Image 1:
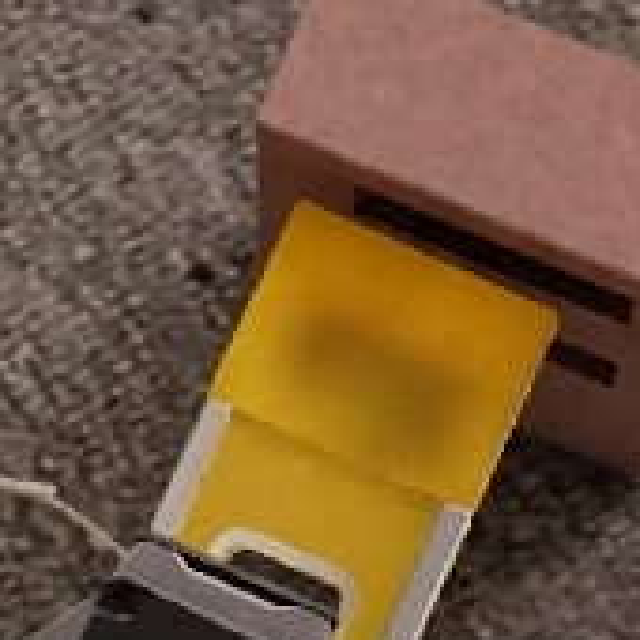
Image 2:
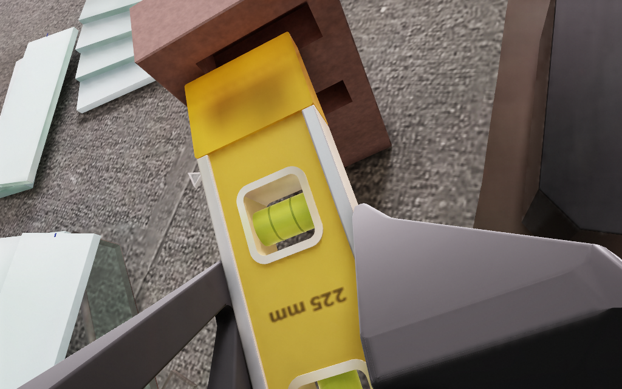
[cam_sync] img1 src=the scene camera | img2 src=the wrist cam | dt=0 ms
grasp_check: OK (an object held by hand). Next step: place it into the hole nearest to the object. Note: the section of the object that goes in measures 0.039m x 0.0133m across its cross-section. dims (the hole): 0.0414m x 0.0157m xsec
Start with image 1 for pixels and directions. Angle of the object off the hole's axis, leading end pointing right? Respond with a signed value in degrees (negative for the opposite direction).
0.8

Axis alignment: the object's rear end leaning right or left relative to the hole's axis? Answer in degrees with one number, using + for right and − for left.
-0.8

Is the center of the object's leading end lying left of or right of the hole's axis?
Left

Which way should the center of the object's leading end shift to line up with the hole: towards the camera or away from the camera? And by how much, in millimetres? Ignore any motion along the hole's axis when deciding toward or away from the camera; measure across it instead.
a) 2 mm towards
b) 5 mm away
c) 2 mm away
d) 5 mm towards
c

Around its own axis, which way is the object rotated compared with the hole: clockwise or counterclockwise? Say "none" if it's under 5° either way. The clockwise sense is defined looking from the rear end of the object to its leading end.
none

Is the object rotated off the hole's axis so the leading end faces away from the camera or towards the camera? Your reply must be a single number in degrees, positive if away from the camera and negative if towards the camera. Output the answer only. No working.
-8.7
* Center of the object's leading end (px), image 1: (430, 258)
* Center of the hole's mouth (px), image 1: (493, 255)
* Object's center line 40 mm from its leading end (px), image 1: (310, 524)
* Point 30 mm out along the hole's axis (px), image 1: (408, 452)
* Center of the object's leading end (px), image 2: (240, 65)
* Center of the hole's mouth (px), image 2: (260, 49)
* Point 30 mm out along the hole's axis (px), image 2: (281, 117)
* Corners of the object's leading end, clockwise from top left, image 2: (183, 84), (287, 30), (296, 45), (197, 95)
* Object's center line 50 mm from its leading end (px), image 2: (282, 201)
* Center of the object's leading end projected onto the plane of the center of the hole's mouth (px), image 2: (237, 56)
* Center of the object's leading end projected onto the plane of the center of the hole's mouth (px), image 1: (442, 230)

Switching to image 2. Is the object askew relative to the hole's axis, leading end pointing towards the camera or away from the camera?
Towards

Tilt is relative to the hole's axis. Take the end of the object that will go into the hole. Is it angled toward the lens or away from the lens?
Toward the lens
